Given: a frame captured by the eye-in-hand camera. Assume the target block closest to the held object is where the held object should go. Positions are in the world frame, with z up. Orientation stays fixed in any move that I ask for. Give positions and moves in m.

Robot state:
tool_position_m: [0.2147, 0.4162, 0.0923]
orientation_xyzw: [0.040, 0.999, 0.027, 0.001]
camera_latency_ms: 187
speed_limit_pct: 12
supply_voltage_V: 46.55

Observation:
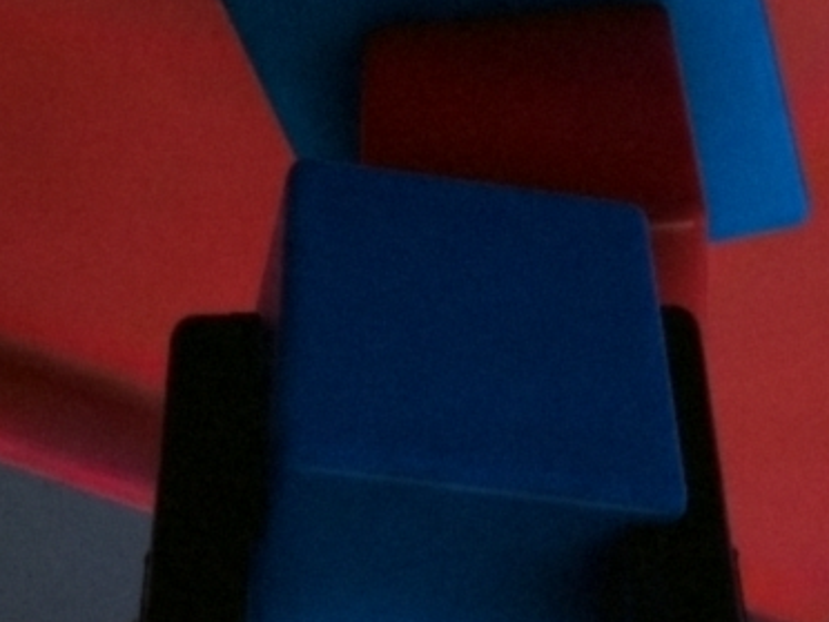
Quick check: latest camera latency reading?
187 ms
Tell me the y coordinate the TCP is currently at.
0.4162 m
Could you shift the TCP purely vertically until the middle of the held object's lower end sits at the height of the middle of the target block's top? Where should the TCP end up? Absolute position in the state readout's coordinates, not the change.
[0.2147, 0.4162, 0.0907]
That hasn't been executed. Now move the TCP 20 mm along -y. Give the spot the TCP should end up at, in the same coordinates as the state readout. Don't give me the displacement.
[0.2147, 0.3962, 0.0923]
